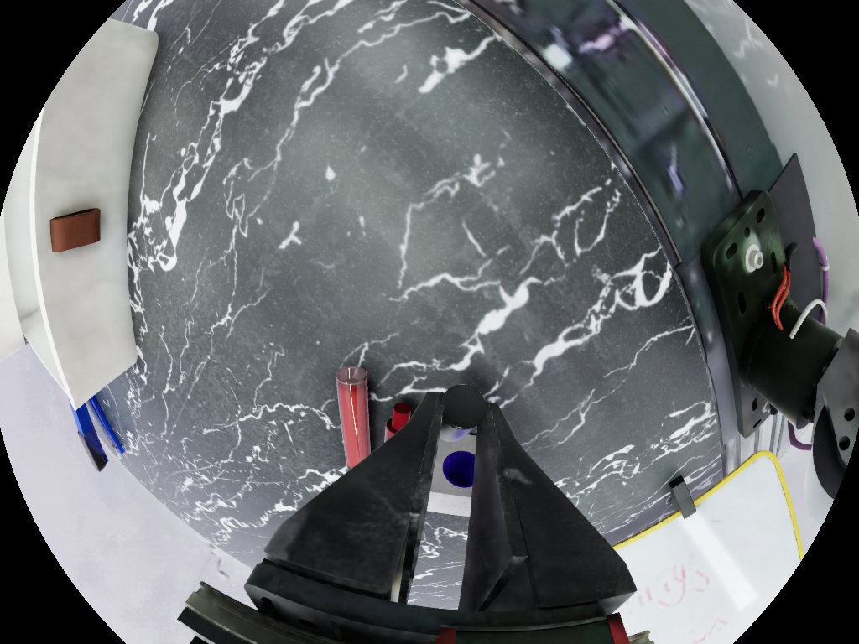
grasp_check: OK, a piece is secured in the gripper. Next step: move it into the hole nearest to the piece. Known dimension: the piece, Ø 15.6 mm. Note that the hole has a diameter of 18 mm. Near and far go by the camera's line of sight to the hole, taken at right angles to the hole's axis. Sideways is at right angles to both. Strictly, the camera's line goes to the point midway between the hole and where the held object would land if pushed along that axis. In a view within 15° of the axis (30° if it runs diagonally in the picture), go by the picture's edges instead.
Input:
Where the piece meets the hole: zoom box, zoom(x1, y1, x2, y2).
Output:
zoom(310, 320, 560, 570)
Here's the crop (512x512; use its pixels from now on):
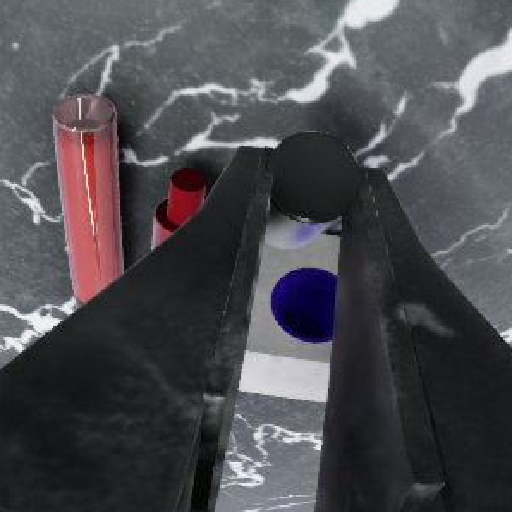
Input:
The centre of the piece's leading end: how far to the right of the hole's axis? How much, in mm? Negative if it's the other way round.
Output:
-13.8
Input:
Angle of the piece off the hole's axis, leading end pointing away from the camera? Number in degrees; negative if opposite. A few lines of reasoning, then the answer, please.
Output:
If it were straight, the piece would be seen about 35° from end-on
It's seen about 11° from end-on
Its back end leans 35 - 11 = 24° nearer to the camera, so its leading end points further from the camera
Answer: +24
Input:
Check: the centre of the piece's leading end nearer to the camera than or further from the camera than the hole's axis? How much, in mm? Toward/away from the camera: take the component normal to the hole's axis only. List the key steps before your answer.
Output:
Leading end at [287, 215], hole at [313, 304]
Gap along the axis ≈ 20.8 mm
Pushed straight in, it lands at [270, 260]
Its miss has a component of 24.3 px further from the camera
Scale that way ≈ 3.53 px/mm
Offset = 24.3 / 3.53 = 6.9 mm
Answer: Further, 6.9 mm
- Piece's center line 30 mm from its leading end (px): [305, 187]
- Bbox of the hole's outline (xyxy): [276, 271, 350, 338]
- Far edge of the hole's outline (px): [325, 274]
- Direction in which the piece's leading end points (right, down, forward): [-0.04, 0.48, 0.88]
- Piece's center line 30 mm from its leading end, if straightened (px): [317, 126]
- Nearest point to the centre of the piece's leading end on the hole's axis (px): [335, 262]
